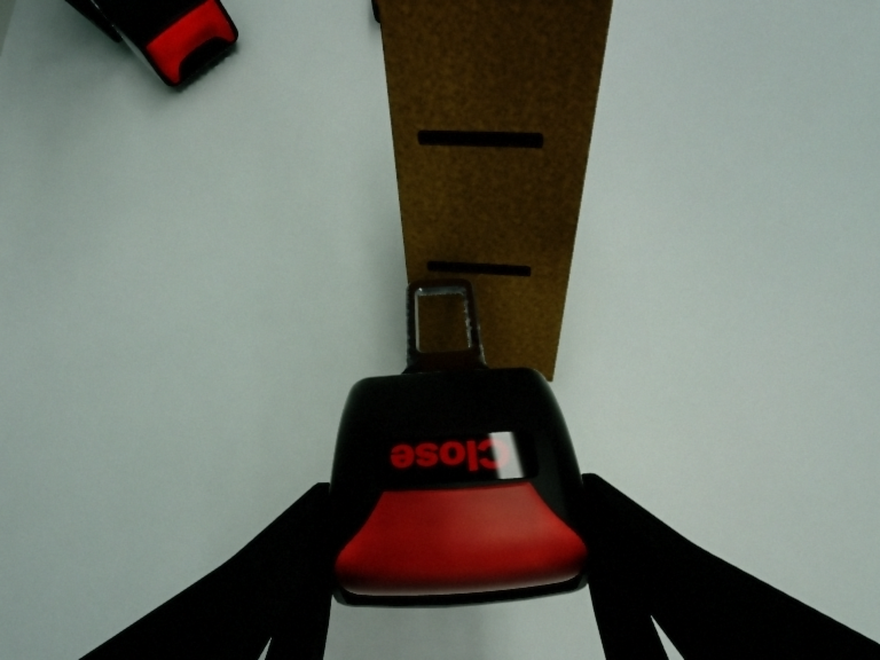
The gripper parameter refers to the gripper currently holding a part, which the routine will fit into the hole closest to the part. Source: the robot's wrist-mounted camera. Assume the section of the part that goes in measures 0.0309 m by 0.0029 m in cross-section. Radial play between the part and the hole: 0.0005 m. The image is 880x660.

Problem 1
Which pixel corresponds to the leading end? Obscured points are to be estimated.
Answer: [439, 281]

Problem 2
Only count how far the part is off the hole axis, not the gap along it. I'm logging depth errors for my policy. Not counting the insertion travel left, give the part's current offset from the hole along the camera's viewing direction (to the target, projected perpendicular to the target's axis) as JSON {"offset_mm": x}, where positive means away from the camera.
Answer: {"offset_mm": -1}

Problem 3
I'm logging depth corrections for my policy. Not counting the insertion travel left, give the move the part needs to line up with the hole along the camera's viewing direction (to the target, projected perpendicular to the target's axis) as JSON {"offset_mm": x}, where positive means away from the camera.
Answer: {"offset_mm": 1}

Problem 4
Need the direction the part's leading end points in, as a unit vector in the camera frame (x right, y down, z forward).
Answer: [-0.05, -0.73, 0.68]

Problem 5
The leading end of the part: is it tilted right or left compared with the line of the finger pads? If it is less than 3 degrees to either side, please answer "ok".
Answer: ok

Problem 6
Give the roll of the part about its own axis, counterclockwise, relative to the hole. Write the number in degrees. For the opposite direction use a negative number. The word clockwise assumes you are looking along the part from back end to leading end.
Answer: -0.5

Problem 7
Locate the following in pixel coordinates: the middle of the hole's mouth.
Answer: [478, 268]

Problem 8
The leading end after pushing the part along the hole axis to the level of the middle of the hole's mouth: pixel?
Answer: [443, 260]

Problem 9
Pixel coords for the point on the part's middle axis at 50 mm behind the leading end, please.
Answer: [449, 424]

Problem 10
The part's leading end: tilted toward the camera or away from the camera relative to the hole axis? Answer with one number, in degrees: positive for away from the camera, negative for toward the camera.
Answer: -0.4

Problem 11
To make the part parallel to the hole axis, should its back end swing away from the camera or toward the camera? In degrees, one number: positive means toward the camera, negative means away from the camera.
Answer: +0.4

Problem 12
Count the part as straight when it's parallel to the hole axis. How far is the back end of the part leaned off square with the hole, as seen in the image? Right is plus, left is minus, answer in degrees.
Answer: 11.1°

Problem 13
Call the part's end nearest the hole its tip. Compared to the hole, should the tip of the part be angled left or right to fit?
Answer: Right.

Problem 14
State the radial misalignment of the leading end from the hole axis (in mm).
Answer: 11 mm
